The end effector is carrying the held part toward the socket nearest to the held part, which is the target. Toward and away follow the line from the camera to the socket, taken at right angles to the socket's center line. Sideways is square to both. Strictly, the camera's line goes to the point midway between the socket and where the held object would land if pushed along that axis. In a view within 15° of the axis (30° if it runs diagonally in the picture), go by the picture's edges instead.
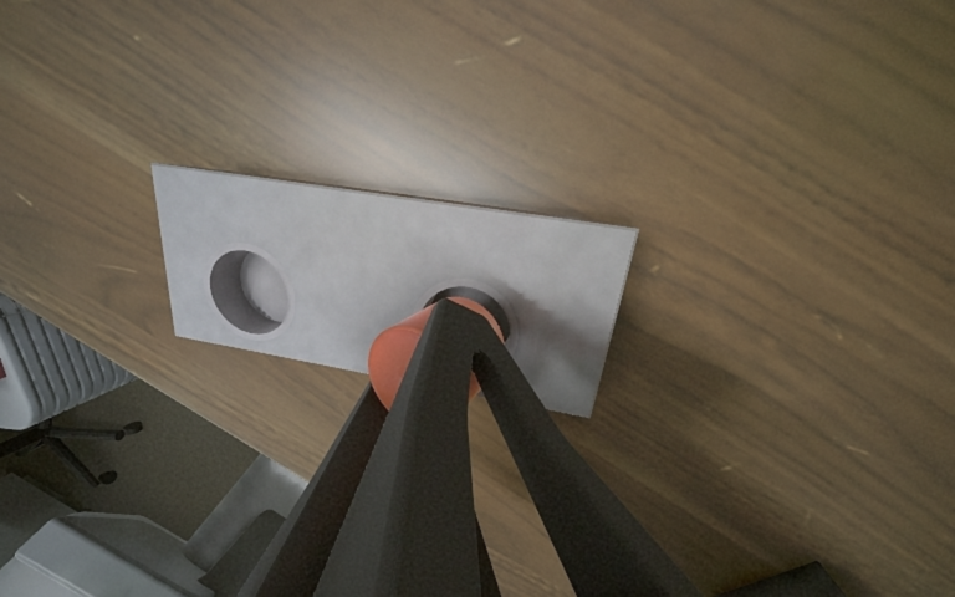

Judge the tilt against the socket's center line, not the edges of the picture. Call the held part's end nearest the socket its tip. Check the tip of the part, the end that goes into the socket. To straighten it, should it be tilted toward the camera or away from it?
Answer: Away from it
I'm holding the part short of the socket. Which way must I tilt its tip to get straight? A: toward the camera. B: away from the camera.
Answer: B
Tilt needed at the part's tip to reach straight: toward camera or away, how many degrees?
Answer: Away, 9°
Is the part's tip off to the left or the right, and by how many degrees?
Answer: The right, 15°
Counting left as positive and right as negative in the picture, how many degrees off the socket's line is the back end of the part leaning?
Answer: 15°
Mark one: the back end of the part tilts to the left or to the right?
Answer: left
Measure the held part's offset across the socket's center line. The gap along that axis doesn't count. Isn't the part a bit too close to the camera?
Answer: Yes
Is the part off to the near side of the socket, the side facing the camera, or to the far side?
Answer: near
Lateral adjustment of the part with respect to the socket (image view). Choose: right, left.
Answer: Left
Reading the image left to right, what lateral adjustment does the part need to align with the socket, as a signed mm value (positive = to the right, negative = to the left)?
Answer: -1 mm
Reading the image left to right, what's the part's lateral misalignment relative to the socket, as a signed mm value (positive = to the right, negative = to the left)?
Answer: +1 mm
